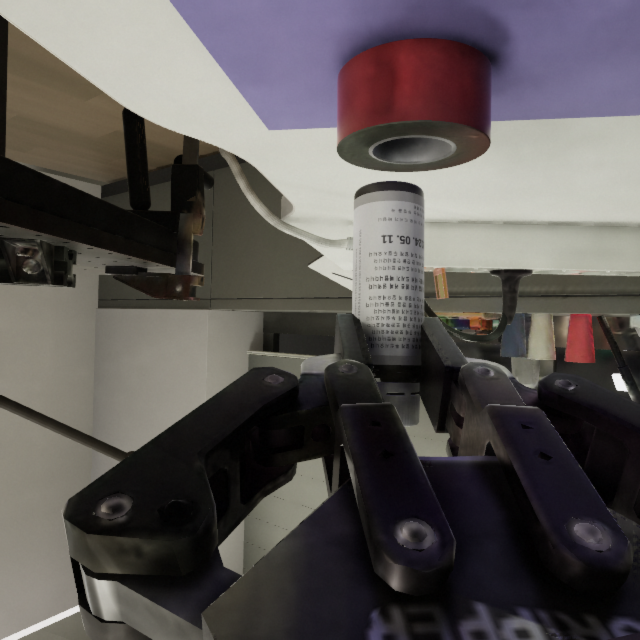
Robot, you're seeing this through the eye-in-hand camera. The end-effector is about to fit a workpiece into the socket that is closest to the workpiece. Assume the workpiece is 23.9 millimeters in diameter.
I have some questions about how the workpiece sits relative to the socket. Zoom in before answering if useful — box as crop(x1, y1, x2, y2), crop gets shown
crop(210, 20, 570, 380)
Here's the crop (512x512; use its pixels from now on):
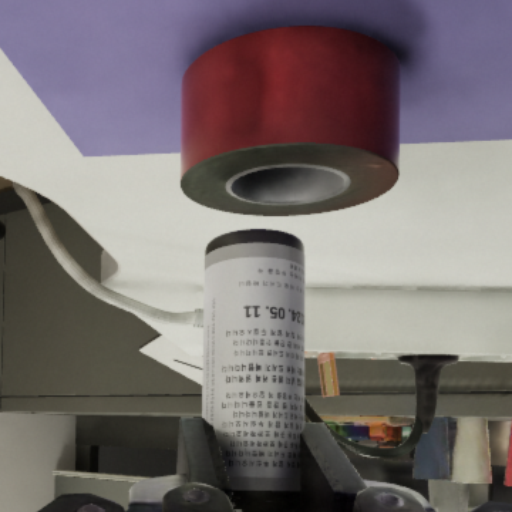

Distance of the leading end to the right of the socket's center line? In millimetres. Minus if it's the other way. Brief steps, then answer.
Leading end at x=254, y=244, socket at x=287, y=186
Gap along the axis ≈ 14.6 mm
Pushed straight in, it lands at x=256, y=183
Its miss has a component of 31.2 px to the left
Scale that way ≈ 4.19 px/mm
Offset = 31.2 / 4.19 = 7.4 mm
=> -7.4

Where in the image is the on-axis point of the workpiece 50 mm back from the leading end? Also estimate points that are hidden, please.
x=252, y=451

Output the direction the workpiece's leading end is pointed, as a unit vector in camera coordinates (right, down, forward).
[0.02, -1.00, 0.08]

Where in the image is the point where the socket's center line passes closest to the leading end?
x=285, y=246

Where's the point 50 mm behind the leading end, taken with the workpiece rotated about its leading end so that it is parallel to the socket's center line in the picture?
x=249, y=451
